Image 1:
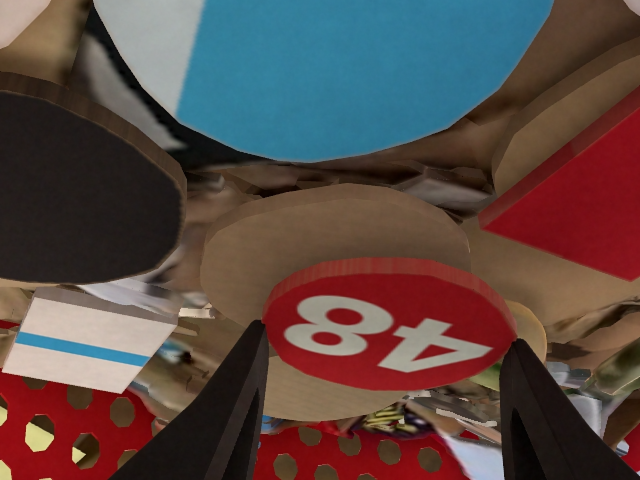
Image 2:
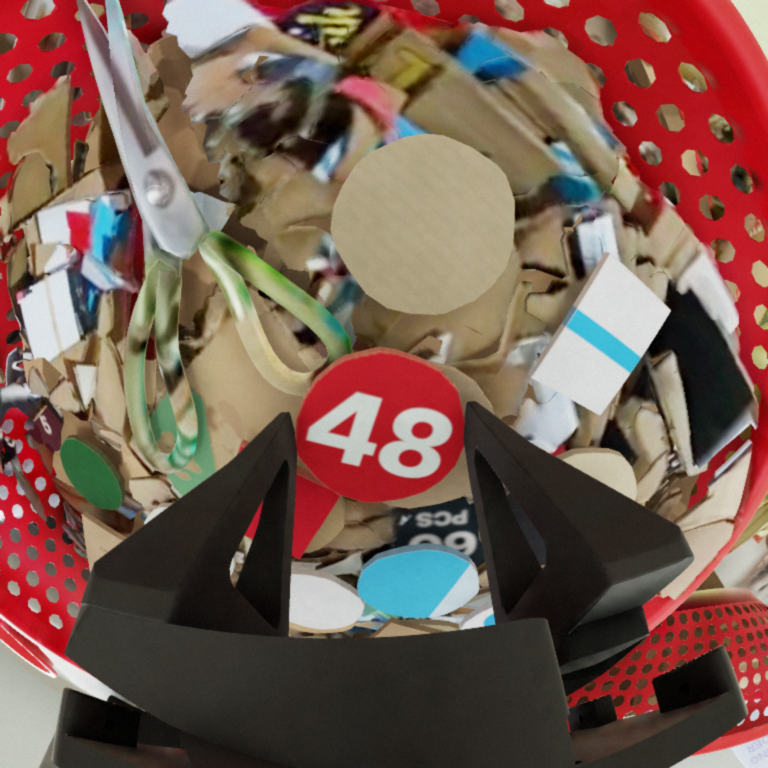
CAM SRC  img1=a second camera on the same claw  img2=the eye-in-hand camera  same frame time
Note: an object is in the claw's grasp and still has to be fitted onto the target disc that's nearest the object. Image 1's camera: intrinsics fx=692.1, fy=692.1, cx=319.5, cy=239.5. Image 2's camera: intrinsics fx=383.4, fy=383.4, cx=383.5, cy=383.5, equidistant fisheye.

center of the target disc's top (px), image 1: (332, 283)
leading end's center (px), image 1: (387, 326)
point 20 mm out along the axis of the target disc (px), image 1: (335, 368)
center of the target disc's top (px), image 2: (417, 444)
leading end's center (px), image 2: (379, 430)
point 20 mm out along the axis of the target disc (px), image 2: (418, 480)
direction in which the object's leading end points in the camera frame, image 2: [-0.05, -0.42, 0.91]
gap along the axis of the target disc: 5.9 mm
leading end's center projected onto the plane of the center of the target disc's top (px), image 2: (380, 421)
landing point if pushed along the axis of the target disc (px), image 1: (385, 303)
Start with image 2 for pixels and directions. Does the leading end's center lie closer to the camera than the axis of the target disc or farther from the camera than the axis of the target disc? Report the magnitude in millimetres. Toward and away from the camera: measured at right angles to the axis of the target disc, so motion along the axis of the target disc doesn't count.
closer, 8.5 mm
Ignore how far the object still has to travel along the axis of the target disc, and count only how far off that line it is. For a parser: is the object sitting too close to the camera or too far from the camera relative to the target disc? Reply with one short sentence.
It is too close to the camera.
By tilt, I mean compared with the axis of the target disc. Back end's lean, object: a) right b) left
a
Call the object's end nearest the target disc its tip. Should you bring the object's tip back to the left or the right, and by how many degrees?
The right, 6°
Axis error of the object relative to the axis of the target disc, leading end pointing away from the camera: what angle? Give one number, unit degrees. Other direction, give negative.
0
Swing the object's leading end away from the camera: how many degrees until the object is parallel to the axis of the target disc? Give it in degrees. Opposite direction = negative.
0
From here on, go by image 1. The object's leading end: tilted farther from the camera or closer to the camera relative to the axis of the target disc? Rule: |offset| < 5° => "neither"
neither
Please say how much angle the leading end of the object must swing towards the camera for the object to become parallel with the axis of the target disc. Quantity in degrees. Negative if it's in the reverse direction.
1
